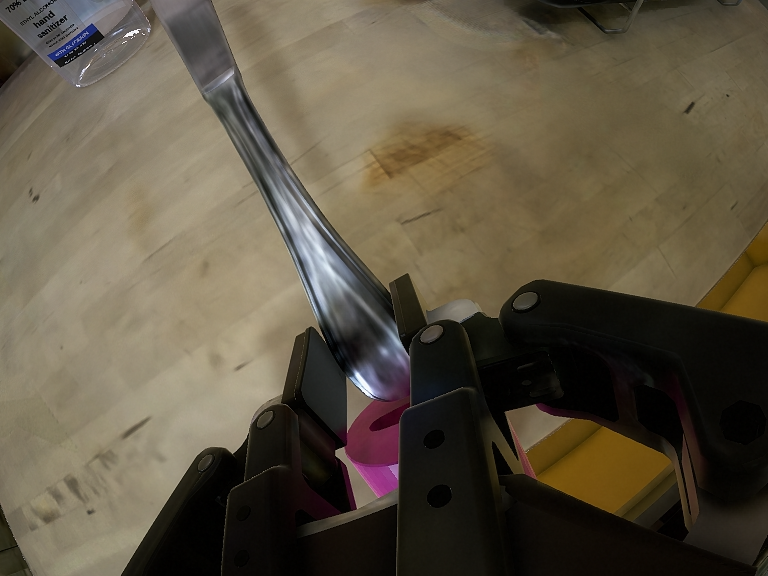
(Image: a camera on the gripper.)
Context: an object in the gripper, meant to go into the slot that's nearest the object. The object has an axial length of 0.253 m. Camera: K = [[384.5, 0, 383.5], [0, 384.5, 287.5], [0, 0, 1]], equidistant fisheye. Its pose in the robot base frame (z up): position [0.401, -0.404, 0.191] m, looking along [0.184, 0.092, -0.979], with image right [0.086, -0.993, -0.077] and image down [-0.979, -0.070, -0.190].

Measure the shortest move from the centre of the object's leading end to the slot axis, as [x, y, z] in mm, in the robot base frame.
[-1.8, -1.1, 5.7]
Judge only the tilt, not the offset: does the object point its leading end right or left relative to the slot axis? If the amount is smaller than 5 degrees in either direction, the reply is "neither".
neither
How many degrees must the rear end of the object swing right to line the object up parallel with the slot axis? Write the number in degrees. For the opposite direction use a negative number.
1
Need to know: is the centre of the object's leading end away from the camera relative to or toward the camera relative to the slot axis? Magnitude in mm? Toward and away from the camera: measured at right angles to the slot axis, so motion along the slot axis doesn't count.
Away, 6.1 mm
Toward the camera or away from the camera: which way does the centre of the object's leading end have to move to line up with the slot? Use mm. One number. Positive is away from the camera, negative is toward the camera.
-6.1
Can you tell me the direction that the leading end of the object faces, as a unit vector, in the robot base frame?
[-0.76, -0.54, -0.35]
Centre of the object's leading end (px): (407, 396)
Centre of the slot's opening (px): (412, 408)
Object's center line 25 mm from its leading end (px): (369, 335)
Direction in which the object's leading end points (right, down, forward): [0.50, 0.85, 0.15]
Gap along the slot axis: 2.2 mm
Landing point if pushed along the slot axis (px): (410, 401)
